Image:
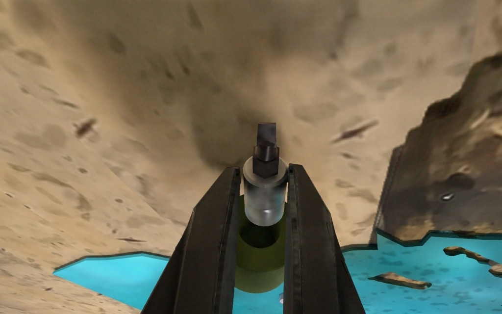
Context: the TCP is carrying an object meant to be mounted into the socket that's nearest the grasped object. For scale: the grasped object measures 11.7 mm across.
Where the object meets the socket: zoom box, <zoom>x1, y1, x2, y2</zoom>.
<zoom>90, 44, 360, 314</zoom>
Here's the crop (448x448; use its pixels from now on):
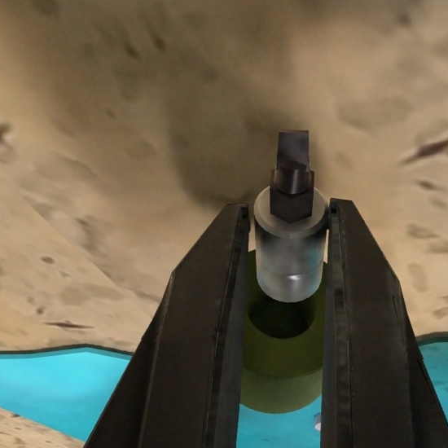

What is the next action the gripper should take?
Swing the object's tail end 5° right, pivoting on its leading end. Move the object 5 mm to the far side. Then push it straight in.
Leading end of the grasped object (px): (289, 275)
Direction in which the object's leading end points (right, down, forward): [0.01, 0.67, 0.74]

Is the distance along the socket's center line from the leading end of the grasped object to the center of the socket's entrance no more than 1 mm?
No
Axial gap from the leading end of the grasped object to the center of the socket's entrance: 21 mm
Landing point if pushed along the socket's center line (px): (279, 326)
